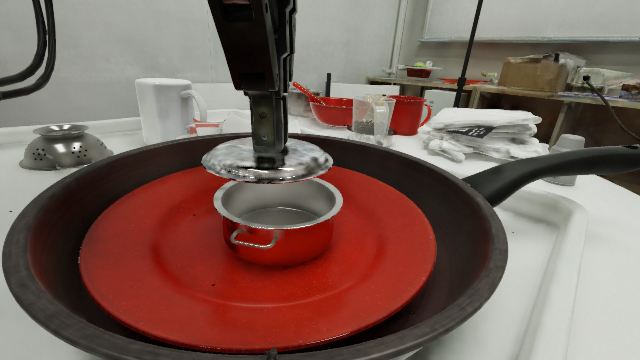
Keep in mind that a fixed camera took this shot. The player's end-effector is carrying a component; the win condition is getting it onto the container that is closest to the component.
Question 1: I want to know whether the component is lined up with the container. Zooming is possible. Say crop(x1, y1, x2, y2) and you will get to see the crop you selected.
crop(160, 60, 410, 310)
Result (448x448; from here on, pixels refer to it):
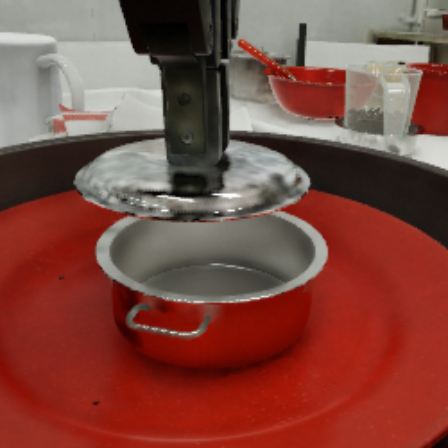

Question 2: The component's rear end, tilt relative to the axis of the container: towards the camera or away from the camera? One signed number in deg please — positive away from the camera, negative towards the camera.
0

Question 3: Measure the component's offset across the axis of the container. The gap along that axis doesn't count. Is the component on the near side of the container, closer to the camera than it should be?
No
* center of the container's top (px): (215, 241)
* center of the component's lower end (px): (196, 177)
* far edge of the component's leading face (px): (198, 147)
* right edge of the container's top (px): (326, 241)
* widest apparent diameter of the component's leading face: 235 px
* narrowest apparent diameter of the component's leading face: 75 px
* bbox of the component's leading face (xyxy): [74, 147, 309, 222]
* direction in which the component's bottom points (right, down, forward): [-0.06, 0.92, 0.38]
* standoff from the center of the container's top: 29 mm
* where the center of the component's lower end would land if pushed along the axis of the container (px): (196, 238)
